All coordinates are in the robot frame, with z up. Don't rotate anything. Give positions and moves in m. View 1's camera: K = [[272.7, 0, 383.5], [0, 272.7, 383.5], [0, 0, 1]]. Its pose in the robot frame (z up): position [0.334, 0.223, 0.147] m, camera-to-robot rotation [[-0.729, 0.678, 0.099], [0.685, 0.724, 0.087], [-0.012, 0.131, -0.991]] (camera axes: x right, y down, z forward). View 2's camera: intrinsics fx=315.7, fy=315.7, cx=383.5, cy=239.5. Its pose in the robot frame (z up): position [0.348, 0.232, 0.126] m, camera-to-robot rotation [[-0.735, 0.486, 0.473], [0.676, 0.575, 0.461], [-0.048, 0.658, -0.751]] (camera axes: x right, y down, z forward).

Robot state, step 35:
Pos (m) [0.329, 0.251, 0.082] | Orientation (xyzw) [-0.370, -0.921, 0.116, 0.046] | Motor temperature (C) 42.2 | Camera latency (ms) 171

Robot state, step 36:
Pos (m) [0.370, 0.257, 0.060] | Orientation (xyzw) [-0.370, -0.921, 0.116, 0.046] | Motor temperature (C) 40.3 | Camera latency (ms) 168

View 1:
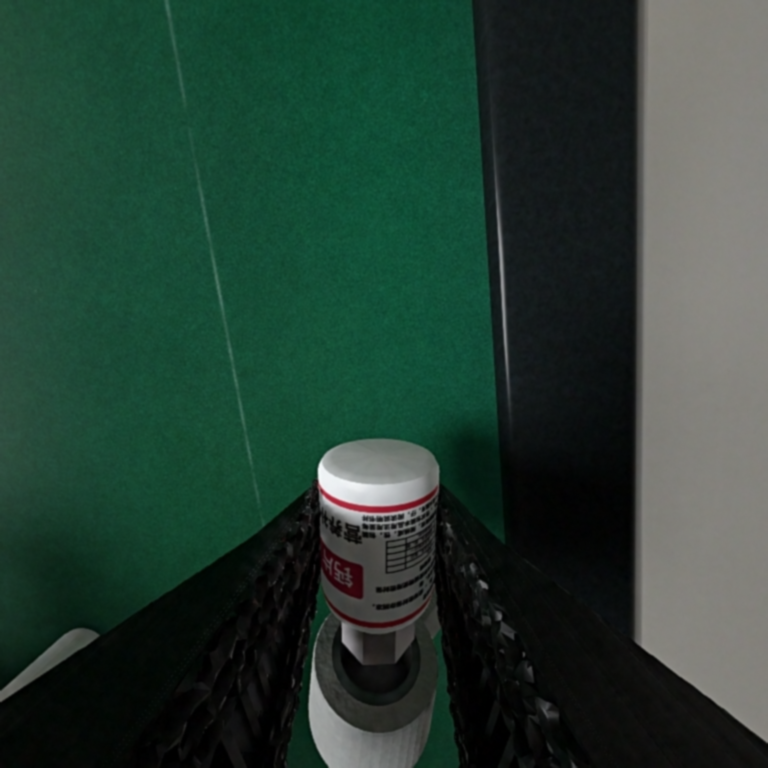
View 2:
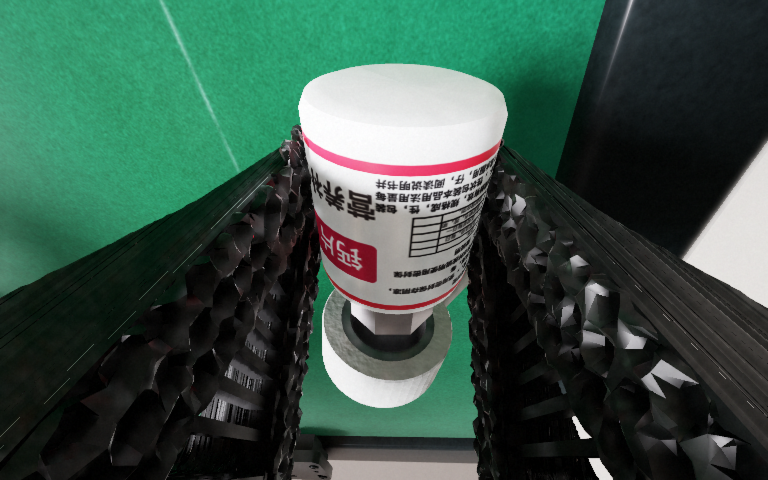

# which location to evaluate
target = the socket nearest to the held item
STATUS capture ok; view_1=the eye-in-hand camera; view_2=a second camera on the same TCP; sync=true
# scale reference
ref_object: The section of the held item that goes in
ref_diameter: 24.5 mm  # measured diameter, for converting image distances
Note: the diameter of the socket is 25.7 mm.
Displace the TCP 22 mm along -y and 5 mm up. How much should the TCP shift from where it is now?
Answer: [0.000, -0.022, 0.005]
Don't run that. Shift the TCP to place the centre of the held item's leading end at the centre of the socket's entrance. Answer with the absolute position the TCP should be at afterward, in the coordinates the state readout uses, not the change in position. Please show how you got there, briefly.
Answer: Now at [0.370, 0.257, 0.060]
Move by [0.011, 0.010, -0.004]
x: 0.370 + 0.011 = 0.381
y: 0.257 + 0.010 = 0.267
z: 0.060 - 0.004 = 0.056
Answer: [0.381, 0.267, 0.056]
